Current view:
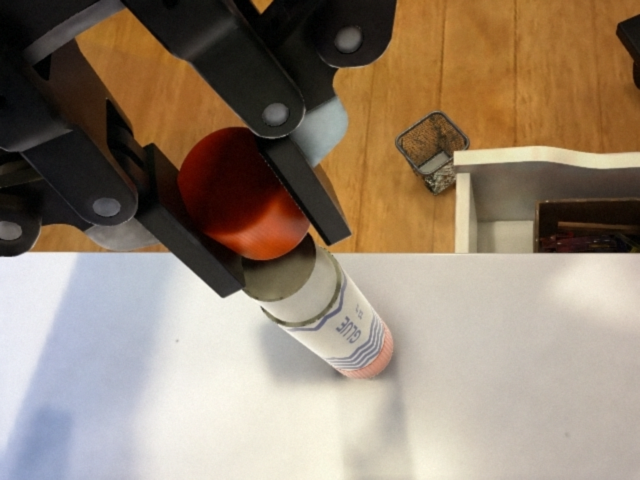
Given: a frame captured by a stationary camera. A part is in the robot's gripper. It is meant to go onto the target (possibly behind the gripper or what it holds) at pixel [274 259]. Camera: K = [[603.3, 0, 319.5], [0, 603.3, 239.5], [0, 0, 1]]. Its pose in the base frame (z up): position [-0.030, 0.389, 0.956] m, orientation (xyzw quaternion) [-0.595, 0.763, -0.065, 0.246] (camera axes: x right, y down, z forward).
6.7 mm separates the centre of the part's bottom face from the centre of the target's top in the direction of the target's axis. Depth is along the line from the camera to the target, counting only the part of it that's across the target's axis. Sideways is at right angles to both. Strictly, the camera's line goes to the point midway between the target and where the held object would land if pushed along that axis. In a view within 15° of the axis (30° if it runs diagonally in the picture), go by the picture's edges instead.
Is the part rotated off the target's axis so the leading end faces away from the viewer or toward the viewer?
Away
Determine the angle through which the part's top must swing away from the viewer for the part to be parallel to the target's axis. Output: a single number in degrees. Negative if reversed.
6
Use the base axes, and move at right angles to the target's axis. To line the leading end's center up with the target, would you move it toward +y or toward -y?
+y
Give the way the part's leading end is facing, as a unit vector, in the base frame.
[0.14, -0.03, -0.99]
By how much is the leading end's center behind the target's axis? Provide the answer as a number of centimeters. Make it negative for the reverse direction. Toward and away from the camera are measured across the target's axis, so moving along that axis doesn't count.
0.88
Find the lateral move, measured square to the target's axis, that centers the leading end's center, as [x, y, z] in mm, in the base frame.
[-11.3, 2.0, 0.0]
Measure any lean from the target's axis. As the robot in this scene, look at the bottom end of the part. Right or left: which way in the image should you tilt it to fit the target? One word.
left
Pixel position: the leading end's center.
(266, 210)
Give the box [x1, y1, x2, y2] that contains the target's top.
[234, 219, 316, 302]
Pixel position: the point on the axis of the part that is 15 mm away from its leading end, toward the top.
(243, 191)
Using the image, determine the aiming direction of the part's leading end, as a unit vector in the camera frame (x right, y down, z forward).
[0.30, 0.26, 0.92]
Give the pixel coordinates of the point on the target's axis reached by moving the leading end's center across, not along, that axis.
(264, 250)
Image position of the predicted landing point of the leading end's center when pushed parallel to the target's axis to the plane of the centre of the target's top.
(275, 221)
